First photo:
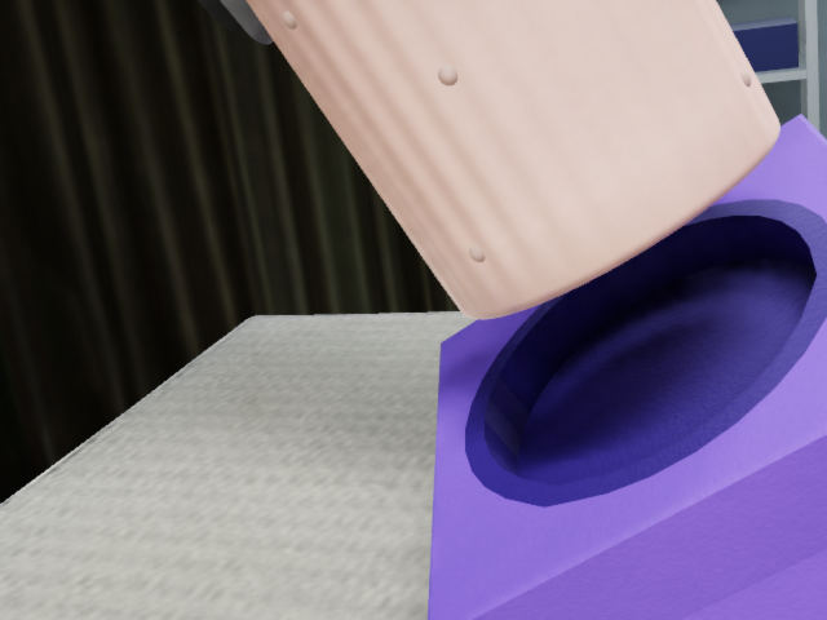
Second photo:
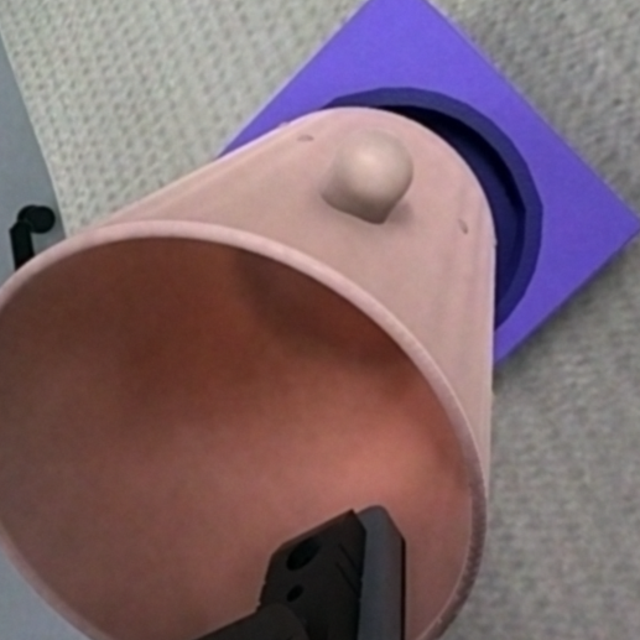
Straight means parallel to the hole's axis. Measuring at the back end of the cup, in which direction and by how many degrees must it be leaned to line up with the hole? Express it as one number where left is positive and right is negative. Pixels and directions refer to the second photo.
-11°
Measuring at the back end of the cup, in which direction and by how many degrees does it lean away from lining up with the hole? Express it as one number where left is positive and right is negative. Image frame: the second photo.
+11°
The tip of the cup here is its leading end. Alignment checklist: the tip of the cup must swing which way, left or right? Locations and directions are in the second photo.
left
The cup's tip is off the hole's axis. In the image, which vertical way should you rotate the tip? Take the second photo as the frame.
Down
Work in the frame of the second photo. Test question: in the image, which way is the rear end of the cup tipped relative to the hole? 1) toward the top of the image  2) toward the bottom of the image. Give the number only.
2
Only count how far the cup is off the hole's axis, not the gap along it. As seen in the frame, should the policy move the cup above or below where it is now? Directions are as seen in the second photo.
Below
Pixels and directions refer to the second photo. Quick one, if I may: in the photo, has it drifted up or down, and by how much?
Up, 3.8 mm
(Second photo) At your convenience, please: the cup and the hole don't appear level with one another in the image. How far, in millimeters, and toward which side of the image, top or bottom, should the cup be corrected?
Toward the bottom, 3.8 mm
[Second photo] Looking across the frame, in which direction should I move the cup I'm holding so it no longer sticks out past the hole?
To the right.
